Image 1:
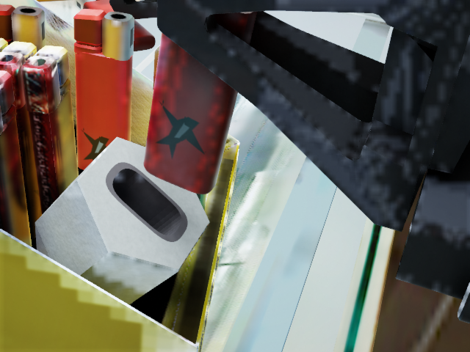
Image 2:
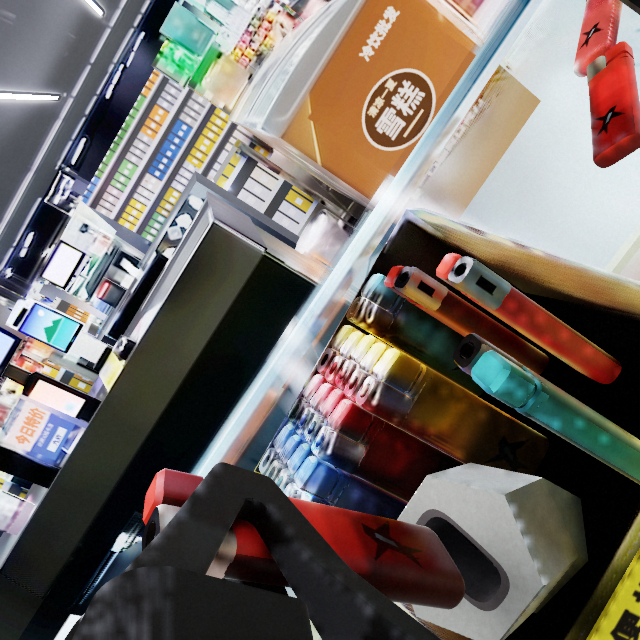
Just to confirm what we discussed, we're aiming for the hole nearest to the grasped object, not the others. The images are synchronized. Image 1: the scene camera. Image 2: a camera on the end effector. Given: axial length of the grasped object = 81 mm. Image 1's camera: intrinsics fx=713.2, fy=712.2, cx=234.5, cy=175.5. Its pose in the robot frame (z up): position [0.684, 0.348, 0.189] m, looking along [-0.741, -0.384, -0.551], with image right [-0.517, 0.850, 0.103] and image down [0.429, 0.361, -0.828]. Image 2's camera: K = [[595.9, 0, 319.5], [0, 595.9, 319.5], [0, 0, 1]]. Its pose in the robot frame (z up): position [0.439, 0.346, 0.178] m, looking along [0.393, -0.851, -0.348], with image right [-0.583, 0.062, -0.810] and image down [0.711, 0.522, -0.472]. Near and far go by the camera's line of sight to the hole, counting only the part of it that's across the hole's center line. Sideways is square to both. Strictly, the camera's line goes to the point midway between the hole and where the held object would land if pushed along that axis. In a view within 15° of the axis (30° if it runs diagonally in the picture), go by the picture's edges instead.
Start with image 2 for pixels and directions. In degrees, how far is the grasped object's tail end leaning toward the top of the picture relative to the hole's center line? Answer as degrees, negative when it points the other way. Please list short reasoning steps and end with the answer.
Leading end at [441, 566]
50 mm back along its center line: [278, 537]
If it were straight, that would be at [328, 631]
The difference has a component of 110.1 px toward the top of the picture
At about 4.97 px/mm, that's 110.1 / 4.97 = 22.2 mm
Its tail end leans asin(22.2 / 50) = 26° that way, so its leading end points toward the bottom of the picture
So: 26
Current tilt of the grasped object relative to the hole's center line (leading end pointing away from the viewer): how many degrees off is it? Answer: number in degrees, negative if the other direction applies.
-10
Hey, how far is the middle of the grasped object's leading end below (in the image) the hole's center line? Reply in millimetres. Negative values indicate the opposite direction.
-0.2
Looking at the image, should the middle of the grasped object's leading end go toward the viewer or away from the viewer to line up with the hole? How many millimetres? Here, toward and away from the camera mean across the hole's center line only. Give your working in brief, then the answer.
Image 2: leading end at [441, 566], hole at [458, 558]
Image 1: leading end at [179, 176], hole at [147, 201]
Let g be the gap along the axis, d the offset away from image 2's camera, and s the offset downward in image 2
s ≈ -0.2 mm
In image 2 it looks 5.0 mm out along the axis: 0.5 g + 0.87 d = 5.0
In image 1 it looks 12.3 mm out along the axis: 0.66 g - 0.74 d - 0.13 s = 12.3
Solving: g = 15.2 mm, d = -3.0 mm
So: away, 3.0 mm
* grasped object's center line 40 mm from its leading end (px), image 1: [199, 71]
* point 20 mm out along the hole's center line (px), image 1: [181, 173]
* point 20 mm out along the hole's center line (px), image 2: [425, 577]
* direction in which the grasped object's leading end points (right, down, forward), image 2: [0.84, 0.32, 0.44]
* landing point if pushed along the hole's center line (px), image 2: [466, 553]
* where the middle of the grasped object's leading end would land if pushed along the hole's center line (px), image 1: [153, 198]
